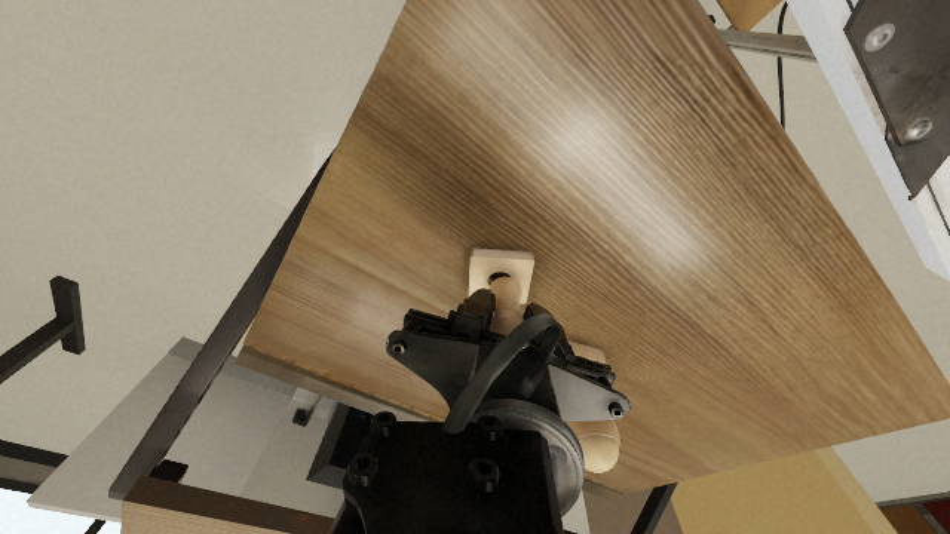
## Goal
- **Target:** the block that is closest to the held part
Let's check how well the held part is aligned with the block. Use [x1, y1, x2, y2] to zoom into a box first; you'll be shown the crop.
[410, 220, 600, 410]
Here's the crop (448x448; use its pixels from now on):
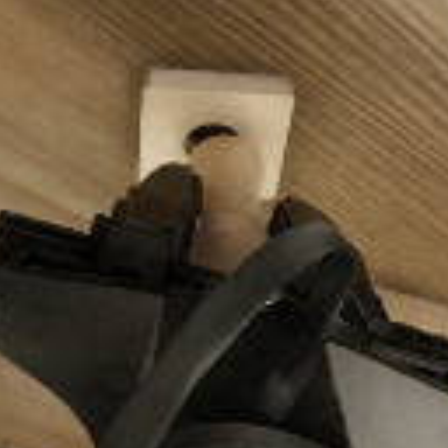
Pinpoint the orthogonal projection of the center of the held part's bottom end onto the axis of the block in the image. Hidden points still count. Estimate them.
(211, 168)
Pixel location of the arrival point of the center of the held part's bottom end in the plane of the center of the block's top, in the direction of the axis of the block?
(224, 151)
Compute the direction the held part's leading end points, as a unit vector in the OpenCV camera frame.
[0.09, -0.27, 0.96]
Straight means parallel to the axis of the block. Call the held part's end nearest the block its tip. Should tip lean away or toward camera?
toward
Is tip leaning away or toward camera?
away
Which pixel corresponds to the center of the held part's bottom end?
(225, 172)
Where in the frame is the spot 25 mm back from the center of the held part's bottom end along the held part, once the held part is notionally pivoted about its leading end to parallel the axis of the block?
(227, 236)
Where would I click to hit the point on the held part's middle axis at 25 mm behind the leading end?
(225, 205)
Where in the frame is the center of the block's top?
(211, 146)
